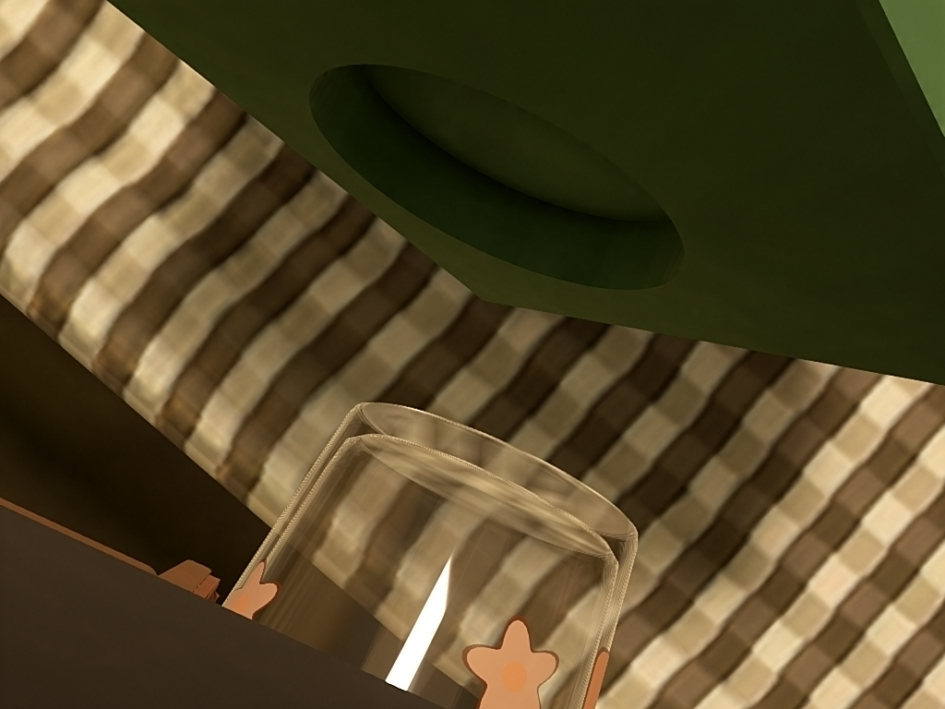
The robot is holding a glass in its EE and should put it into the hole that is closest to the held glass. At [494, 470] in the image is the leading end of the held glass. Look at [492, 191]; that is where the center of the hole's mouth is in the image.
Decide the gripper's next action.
Swing the glass's back end 5° away from the camera, pivoting on its leading end. Move the glass 19.1 mm left and 32.3 mm toward the camera. Then slide it straight in.
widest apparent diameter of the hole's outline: 412 px
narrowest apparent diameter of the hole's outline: 147 px
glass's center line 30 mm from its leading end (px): [421, 635]
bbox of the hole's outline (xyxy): [308, 64, 683, 289]
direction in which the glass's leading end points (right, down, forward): [0.41, -0.87, 0.28]
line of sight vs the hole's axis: 70°
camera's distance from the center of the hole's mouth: 15.1 cm
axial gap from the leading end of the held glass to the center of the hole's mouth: 33.9 mm
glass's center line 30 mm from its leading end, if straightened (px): [420, 634]
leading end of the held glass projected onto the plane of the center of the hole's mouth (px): [572, 298]
